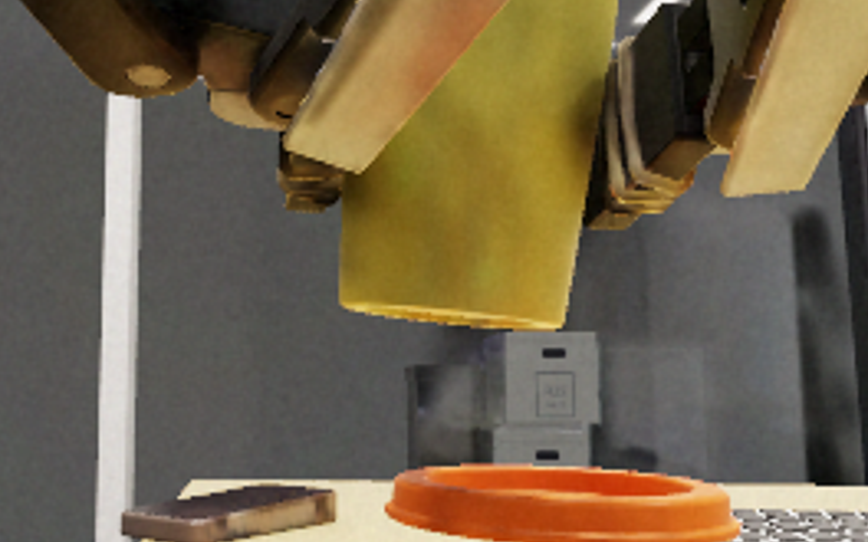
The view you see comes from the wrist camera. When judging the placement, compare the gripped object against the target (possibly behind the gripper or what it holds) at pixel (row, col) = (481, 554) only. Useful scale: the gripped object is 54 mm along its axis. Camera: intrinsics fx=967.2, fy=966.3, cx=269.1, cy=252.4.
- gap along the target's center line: 25.6 mm
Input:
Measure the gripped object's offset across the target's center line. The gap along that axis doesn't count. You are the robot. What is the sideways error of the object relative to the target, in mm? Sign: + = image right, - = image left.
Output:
-15.9 mm
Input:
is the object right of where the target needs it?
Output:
no
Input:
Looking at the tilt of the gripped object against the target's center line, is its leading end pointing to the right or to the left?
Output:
left
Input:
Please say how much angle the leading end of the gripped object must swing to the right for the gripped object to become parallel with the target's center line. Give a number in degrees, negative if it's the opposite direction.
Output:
6
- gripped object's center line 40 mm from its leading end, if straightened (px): [445, 81]
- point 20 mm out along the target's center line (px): [550, 351]
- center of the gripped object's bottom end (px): [448, 317]
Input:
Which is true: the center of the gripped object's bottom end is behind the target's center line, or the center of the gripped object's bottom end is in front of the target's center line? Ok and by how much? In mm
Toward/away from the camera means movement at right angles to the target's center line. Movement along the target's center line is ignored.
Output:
Unclear from this view: somewhere between 12.0 mm in front and 6.0 mm behind. I'd look again from closer, or from another side.
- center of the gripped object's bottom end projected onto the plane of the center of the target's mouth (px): [451, 476]
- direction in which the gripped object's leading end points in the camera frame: [-0.11, 0.99, -0.11]
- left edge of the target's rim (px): [425, 477]
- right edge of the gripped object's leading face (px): [563, 329]
